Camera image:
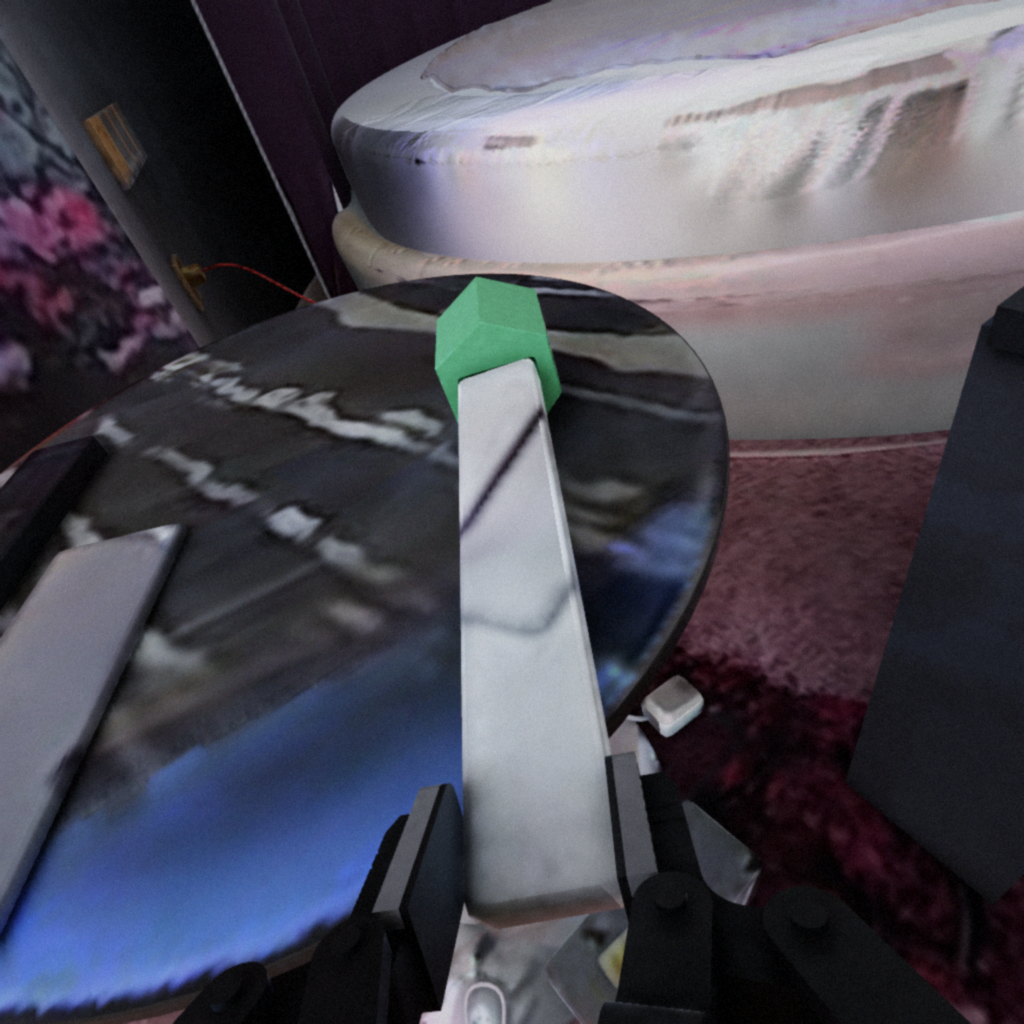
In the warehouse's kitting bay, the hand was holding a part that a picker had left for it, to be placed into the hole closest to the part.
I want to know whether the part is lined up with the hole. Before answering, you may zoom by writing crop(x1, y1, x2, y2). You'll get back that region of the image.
crop(360, 300, 640, 580)
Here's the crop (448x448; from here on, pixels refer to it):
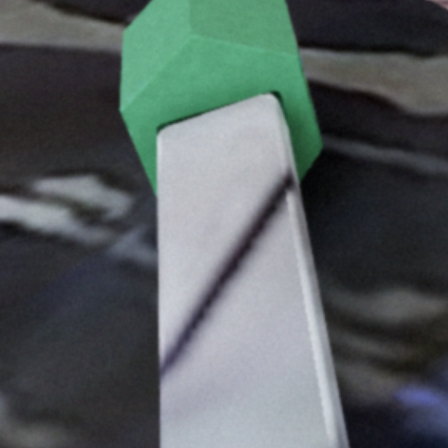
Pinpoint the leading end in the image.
(221, 127)
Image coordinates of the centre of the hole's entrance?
(224, 130)
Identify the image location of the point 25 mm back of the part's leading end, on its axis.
(226, 177)
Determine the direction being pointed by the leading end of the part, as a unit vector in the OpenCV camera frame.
[-0.07, -0.69, 0.72]
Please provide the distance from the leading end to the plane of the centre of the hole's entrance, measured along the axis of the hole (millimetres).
2.8
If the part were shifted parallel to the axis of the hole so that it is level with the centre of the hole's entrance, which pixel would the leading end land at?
(221, 122)
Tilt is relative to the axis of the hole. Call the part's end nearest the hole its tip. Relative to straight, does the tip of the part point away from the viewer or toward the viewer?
toward
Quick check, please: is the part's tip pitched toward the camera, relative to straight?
Yes
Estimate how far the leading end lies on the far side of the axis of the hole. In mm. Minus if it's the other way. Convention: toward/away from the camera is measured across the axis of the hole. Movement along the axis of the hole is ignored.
-2.7
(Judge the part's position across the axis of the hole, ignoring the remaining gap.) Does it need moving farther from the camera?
Yes.
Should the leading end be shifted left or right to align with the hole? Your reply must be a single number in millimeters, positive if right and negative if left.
0.6
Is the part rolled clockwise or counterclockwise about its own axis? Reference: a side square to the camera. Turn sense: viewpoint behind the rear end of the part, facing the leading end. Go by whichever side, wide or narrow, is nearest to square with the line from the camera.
Counterclockwise
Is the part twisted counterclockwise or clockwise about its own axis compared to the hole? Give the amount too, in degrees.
2° counterclockwise
